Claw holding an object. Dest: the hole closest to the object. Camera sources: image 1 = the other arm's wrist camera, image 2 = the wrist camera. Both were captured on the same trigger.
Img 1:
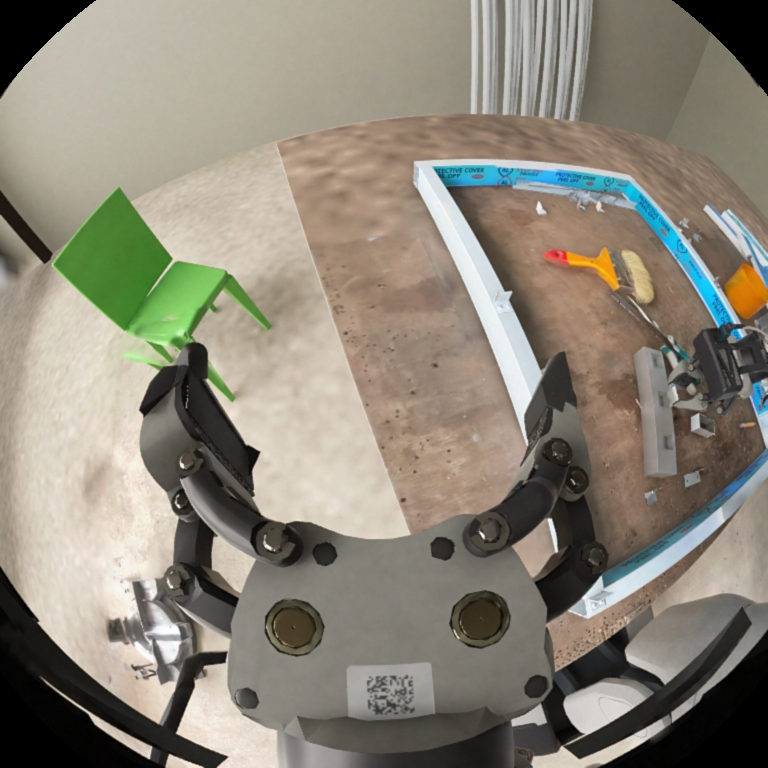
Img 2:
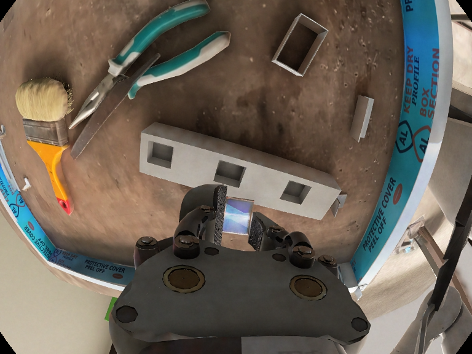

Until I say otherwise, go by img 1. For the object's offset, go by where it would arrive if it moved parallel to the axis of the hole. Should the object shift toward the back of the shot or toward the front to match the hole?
Toward the back
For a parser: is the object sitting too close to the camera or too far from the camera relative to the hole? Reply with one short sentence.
It is too close to the camera.
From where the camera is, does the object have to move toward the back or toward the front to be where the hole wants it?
back
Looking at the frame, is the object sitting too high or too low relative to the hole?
Too low
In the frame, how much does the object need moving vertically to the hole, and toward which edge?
6.4 mm, toward the top edge
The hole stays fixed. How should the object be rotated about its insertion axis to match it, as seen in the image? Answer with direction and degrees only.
clockwise 8 degrees
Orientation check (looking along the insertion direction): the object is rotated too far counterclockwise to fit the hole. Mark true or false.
True
